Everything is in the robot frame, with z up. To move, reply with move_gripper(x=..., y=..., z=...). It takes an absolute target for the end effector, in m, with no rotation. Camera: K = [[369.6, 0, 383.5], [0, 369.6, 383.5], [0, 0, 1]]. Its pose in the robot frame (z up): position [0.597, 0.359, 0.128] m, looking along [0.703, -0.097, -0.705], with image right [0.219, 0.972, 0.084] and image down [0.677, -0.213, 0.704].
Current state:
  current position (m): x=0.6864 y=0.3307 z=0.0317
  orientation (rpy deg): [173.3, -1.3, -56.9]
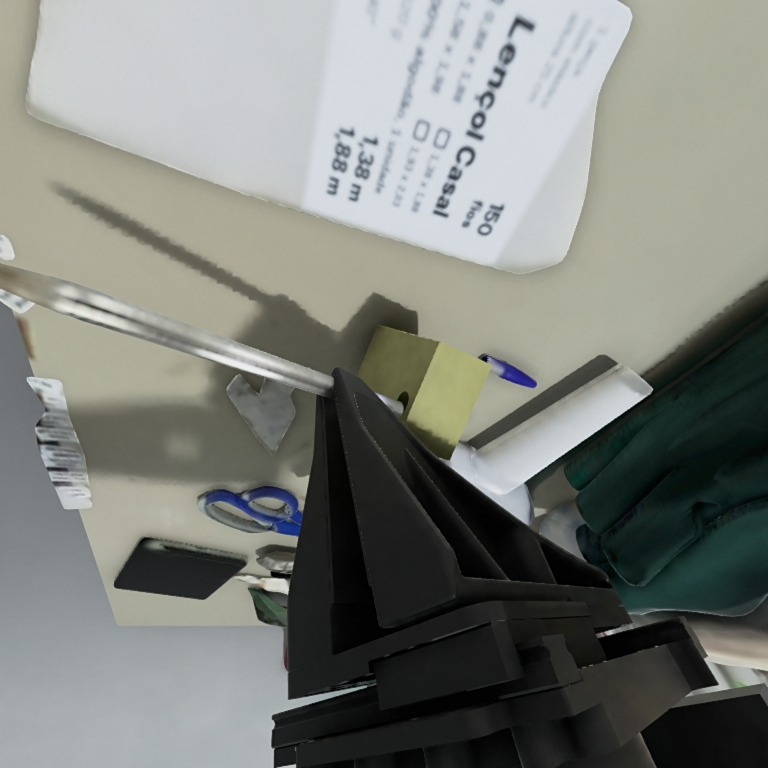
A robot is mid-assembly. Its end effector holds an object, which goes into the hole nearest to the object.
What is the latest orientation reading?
[173.3, -1.3, -56.9]
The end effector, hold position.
move_gripper(x=0.6864, y=0.3307, z=0.0317)
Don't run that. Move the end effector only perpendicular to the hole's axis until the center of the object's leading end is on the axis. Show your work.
Now at x=0.6864 y=0.3307 z=0.0317
Move by x=-0.0004 y=0.0004 z=-0.0042
x: 0.6864 - 0.0004 = 0.6860
y: 0.3307 + 0.0004 = 0.3311
z: 0.0317 - 0.0042 = 0.0275
Final answer: move_gripper(x=0.6860, y=0.3311, z=0.0275)
